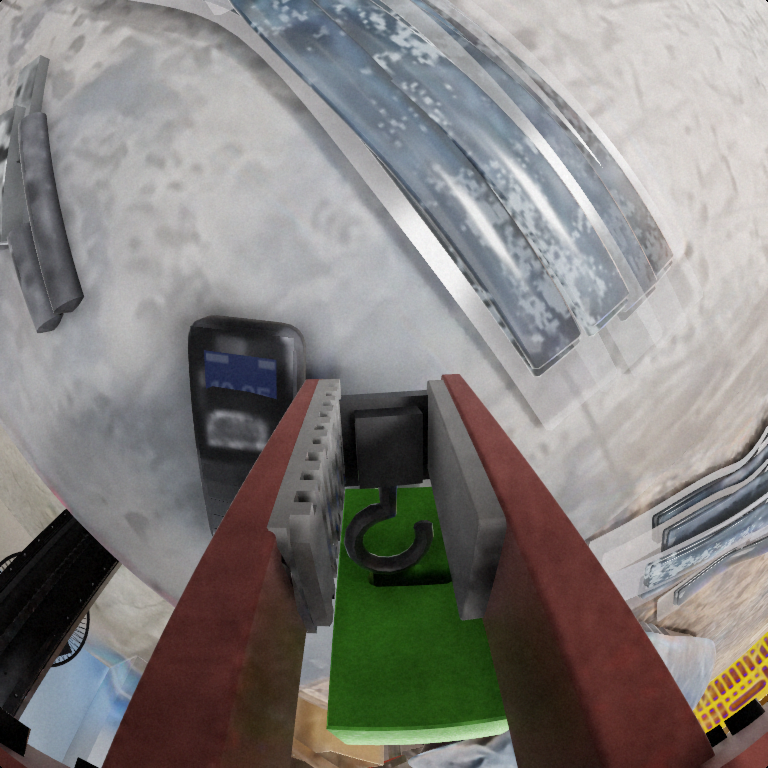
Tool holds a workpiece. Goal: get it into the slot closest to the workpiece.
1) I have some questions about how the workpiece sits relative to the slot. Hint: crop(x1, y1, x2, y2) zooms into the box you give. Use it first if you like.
crop(240, 330, 510, 600)
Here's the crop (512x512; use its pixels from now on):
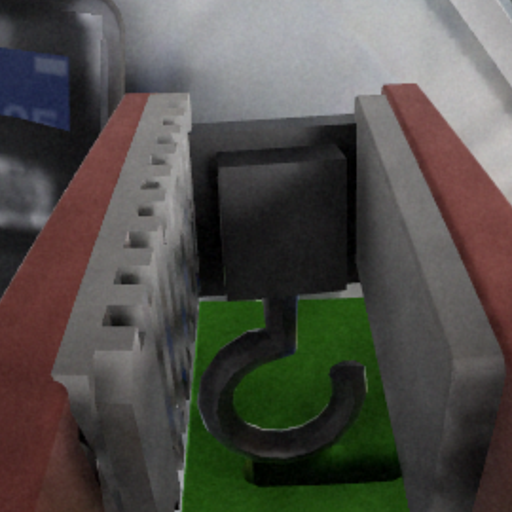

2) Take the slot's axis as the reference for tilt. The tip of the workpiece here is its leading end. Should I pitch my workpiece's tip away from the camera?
Yes.

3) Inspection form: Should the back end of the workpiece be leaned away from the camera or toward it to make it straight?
The back end should be leaned 17° toward the camera.

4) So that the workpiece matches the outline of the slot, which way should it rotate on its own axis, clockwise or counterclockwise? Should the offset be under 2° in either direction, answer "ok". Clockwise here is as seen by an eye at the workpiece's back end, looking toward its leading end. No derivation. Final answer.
Clockwise

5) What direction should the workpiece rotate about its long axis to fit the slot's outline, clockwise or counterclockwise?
Clockwise

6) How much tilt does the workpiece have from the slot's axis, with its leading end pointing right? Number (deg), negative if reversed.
1

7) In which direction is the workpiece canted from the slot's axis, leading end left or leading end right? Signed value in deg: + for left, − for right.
-1

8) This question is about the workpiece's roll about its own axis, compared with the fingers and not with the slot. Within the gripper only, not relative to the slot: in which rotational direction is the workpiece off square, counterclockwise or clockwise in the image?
Counterclockwise

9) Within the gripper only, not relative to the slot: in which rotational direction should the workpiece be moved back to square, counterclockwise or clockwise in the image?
Clockwise

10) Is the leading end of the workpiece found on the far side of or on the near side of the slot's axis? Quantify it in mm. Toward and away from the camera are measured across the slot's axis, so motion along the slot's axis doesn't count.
Near side, 0.3 mm
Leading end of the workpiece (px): (285,459)
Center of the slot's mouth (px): (325,465)
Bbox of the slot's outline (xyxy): [243, 442, 408, 486]
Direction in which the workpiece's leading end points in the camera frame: [0.03, 0.97, 0.23]
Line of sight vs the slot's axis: 31°
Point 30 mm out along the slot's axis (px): (334,306)
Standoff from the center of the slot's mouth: 1.7 mm
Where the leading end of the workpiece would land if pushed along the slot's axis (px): (285,466)
